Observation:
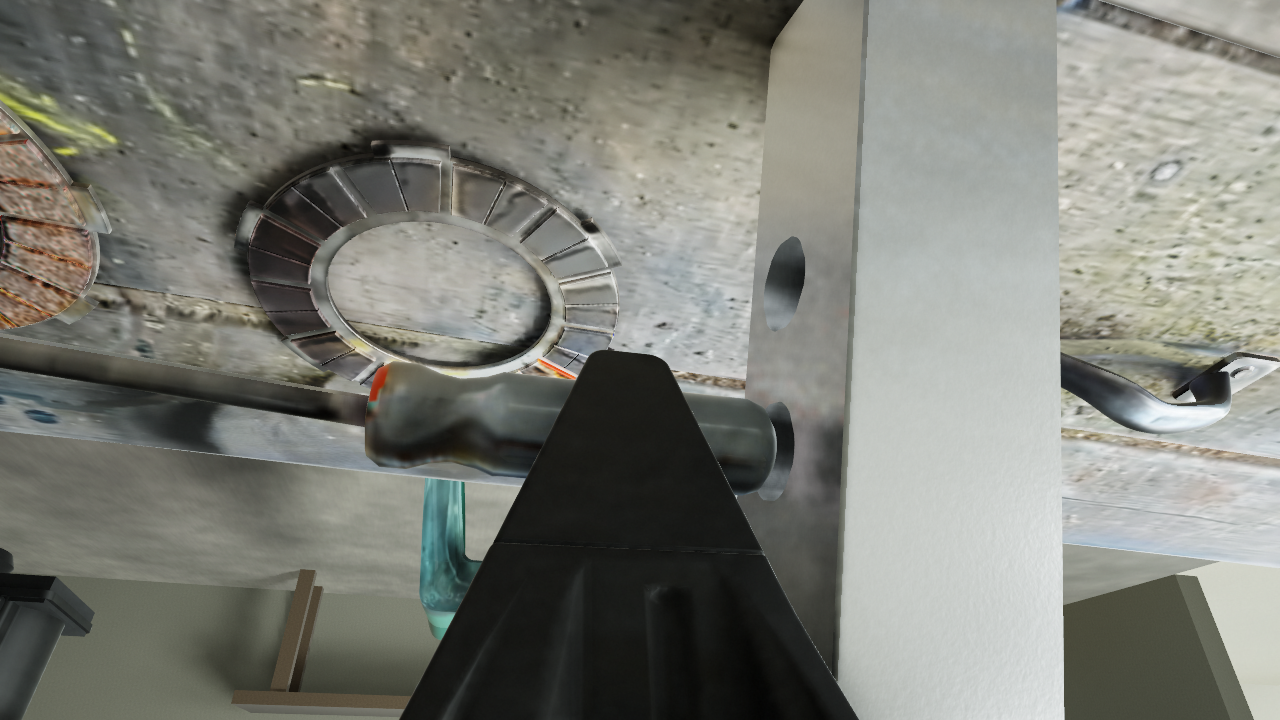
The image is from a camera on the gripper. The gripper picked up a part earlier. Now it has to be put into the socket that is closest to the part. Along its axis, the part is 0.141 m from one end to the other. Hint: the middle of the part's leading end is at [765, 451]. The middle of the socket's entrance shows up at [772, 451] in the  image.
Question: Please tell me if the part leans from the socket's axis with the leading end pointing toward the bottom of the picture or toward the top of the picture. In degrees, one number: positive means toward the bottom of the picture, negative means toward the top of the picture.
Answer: 0

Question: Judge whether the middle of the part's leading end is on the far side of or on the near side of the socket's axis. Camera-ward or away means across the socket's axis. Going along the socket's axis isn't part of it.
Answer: near side

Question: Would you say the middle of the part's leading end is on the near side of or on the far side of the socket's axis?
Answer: near side

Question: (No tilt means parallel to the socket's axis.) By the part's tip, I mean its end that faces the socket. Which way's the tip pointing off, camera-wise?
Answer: Toward the camera.

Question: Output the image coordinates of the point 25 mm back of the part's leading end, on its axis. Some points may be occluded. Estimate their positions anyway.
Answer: [604, 431]

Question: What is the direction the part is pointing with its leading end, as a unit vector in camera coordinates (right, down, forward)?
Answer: [0.97, 0.14, 0.20]

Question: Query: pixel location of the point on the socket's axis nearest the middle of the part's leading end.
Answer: [755, 449]

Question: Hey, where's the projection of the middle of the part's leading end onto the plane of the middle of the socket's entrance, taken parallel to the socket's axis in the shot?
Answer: [782, 453]
